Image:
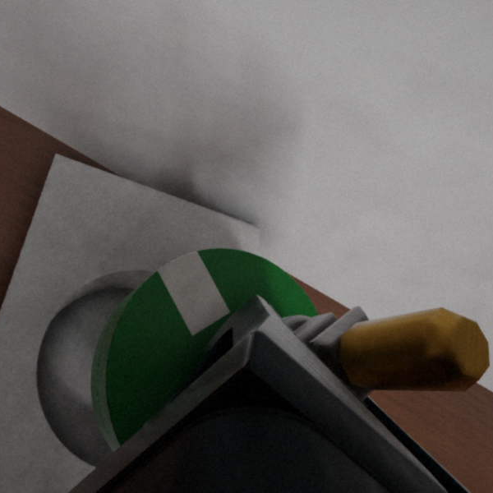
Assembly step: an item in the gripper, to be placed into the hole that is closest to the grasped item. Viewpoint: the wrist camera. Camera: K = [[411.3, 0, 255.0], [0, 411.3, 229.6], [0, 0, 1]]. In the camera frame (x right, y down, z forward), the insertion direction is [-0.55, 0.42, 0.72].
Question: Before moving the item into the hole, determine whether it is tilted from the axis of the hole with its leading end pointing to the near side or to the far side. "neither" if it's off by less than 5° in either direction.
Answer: Far side
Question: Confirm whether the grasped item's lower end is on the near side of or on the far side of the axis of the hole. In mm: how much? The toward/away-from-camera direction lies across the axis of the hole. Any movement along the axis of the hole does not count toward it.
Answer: Far side, 7 mm
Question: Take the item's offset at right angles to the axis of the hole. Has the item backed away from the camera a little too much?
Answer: Yes
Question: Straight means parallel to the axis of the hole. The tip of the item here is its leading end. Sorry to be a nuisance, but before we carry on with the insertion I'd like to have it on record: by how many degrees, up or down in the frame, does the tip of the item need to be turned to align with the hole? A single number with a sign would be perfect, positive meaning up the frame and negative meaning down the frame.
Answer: -5°
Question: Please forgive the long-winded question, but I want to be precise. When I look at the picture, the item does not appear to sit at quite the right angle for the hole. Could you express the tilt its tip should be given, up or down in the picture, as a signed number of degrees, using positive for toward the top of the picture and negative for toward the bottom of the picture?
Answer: -5°
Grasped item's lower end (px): [200, 368]
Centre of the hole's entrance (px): [145, 361]
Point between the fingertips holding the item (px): [278, 342]
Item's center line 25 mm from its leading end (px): [230, 366]
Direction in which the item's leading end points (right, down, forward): [-0.47, 0.31, 0.83]
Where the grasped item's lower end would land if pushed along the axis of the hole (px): [171, 380]
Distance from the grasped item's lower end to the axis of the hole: 13 mm
